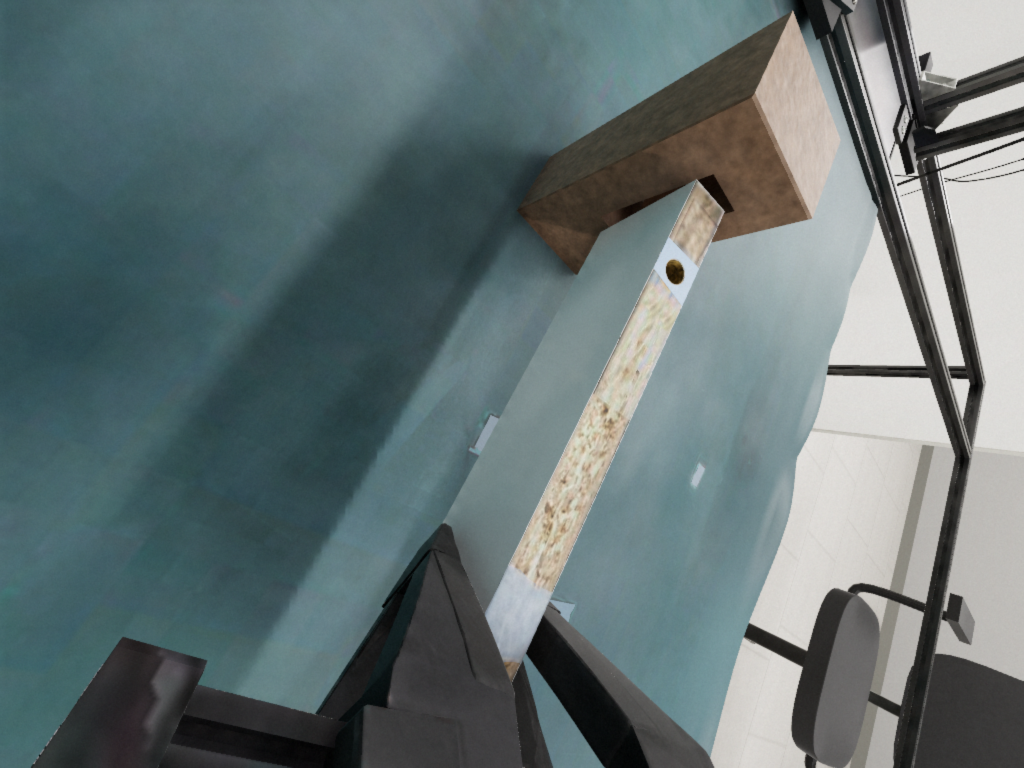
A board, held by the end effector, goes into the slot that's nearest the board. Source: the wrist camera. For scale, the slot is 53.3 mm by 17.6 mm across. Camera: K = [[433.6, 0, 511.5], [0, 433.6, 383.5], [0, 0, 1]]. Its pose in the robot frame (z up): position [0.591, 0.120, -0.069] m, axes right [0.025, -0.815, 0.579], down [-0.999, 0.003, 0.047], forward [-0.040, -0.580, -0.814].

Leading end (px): x=655, y=222
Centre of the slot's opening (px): x=661, y=213
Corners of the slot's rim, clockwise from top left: x=600, y=216, x=713, y=174, x=734, y=211, x=622, y=243
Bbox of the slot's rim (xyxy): [600, 174, 734, 243]
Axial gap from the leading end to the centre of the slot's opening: 7 mm
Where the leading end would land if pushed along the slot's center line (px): x=661, y=210
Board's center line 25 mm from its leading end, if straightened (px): x=631, y=270
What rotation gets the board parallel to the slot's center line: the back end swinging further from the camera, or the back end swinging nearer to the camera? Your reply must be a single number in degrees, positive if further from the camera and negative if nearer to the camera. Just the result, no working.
-1
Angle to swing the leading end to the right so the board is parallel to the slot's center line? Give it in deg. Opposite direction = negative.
0
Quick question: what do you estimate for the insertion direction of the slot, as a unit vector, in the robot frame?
[0.84, -0.54, 0.00]
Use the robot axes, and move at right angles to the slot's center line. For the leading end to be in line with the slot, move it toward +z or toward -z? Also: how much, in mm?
-z, 1 mm
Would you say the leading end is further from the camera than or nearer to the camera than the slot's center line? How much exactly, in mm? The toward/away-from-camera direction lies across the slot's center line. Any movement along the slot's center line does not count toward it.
Nearer, 2 mm
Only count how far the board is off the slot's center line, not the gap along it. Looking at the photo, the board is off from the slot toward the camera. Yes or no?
Yes
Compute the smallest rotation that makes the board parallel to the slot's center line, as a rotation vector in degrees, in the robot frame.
[0, 1, 0]
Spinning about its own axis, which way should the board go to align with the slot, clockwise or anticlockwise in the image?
It should go clockwise.
